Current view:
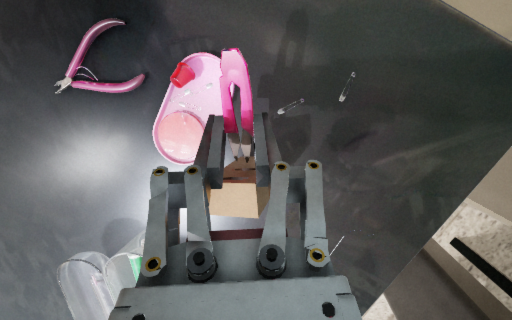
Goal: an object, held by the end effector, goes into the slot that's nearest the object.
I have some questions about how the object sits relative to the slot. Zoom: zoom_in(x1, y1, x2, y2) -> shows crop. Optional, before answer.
zoom_in(190, 90, 290, 190)
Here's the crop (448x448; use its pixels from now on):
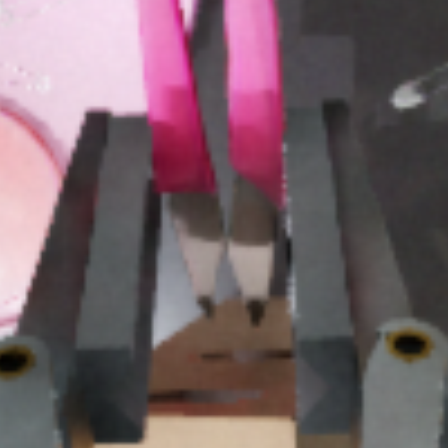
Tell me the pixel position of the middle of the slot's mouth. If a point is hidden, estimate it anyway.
(247, 355)
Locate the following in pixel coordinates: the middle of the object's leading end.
(234, 328)
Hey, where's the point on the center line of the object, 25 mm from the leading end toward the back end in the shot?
(224, 226)
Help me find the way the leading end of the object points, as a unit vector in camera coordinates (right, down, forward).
[0.03, 0.77, 0.64]
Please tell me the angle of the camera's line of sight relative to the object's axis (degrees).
50
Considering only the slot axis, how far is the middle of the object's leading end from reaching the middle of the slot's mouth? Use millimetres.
5.5 mm
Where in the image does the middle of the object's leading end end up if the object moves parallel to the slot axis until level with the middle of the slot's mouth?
(236, 354)
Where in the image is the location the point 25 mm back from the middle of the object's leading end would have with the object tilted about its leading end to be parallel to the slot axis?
(222, 205)
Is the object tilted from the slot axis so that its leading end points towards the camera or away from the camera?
Away
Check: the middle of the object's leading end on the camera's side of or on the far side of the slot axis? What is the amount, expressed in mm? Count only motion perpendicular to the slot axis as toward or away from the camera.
Can't tell exactly from this view: somewhere between 6.0 mm to the camera's side and 9.0 mm to the far side. A closer look or another angle would help.
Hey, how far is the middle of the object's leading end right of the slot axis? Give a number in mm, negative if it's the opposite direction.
-2.2
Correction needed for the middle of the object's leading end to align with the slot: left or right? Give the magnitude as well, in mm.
2.2 mm right
